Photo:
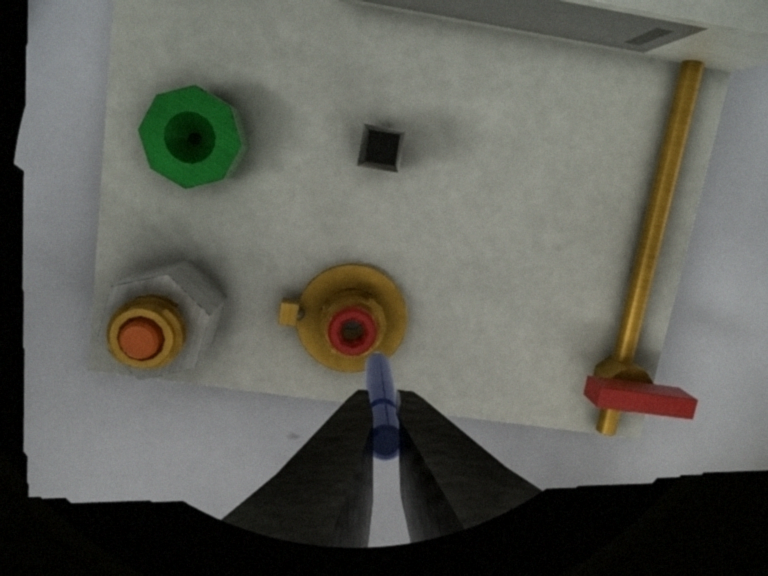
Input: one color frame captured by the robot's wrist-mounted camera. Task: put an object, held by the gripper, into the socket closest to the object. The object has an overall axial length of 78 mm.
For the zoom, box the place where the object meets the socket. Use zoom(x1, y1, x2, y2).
zoom(310, 300, 430, 420)
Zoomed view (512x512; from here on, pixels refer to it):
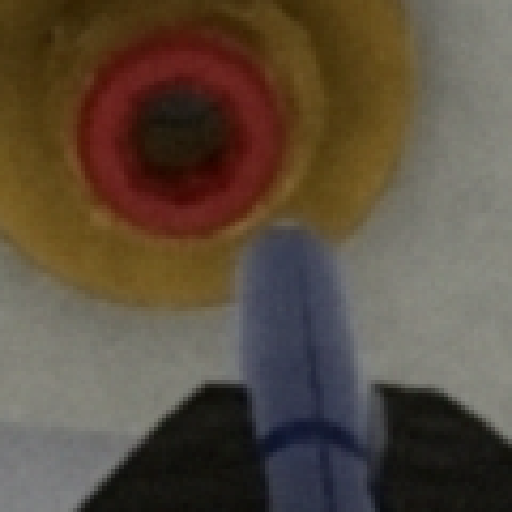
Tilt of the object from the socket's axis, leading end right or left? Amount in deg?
1 degree right
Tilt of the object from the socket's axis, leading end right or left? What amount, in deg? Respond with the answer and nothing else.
1 degree right
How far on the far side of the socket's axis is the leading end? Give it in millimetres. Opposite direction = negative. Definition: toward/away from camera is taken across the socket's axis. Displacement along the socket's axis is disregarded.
2
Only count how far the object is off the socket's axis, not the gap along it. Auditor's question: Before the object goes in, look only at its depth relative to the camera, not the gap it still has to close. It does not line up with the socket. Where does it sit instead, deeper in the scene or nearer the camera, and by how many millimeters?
Deeper in the scene, 2 mm
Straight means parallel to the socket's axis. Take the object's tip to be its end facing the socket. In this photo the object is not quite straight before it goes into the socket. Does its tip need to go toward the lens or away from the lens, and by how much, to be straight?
Toward the lens, 5°
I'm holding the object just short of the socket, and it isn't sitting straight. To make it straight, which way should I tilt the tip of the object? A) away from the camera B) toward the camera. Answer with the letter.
B
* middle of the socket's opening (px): (181, 140)
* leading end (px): (285, 242)
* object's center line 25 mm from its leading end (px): (293, 328)
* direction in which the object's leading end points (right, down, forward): [-0.04, -0.12, 0.99]
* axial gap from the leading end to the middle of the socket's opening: 26 mm
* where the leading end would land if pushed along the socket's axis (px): (270, 150)
